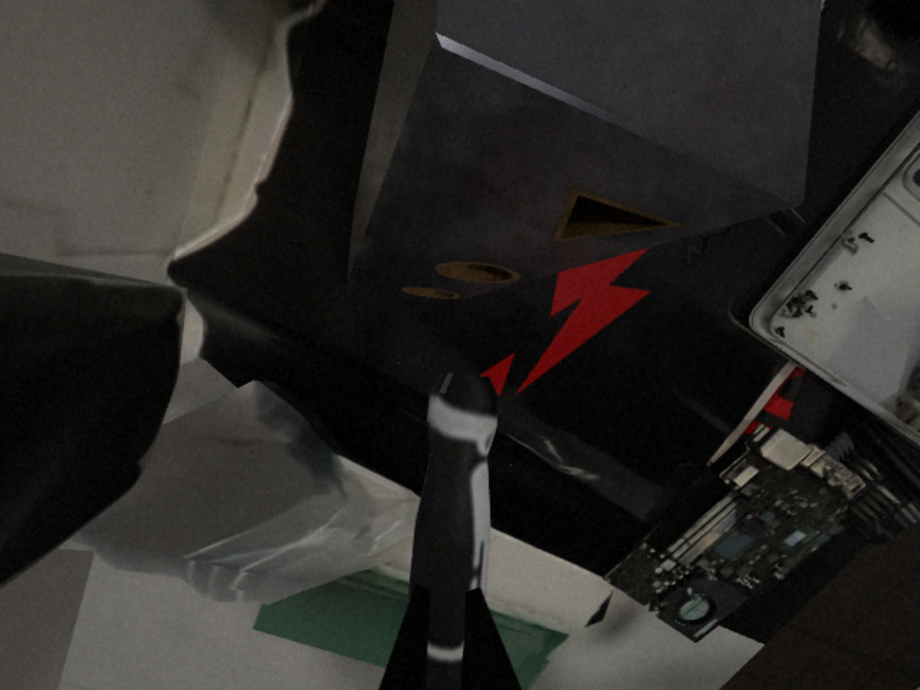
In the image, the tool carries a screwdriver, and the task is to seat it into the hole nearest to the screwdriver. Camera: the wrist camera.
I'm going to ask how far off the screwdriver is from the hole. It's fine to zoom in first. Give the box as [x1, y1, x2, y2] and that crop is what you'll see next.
[250, 130, 760, 640]
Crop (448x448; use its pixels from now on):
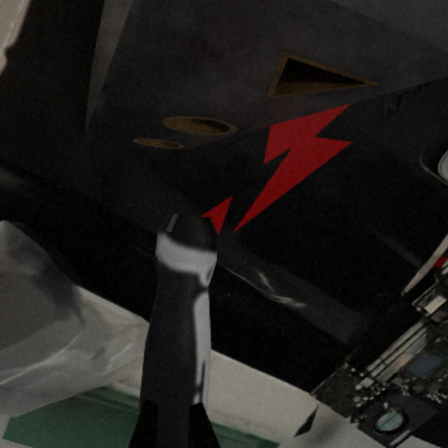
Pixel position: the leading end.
[189, 215]
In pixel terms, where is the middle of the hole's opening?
[199, 126]
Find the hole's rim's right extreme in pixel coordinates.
[230, 129]
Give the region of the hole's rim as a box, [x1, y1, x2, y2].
[169, 118, 230, 133]
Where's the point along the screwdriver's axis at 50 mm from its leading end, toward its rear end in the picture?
[175, 376]
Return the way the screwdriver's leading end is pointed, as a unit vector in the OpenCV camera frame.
[0.09, -0.99, 0.12]
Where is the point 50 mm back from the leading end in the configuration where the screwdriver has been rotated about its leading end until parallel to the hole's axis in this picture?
[173, 367]
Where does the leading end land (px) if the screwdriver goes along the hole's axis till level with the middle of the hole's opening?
[199, 120]
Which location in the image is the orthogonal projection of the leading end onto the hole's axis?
[190, 213]
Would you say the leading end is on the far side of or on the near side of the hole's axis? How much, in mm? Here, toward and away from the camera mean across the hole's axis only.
Near side, 9.1 mm
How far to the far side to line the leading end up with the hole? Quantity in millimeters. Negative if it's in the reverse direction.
9.1
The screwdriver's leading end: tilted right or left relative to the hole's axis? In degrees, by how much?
Left, 1°
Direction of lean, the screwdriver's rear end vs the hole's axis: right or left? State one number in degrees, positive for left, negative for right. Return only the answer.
-1
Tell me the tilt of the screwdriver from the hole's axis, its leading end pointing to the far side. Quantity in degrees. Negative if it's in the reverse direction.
6
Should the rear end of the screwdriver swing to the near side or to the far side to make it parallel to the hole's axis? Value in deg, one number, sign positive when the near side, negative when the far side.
-6
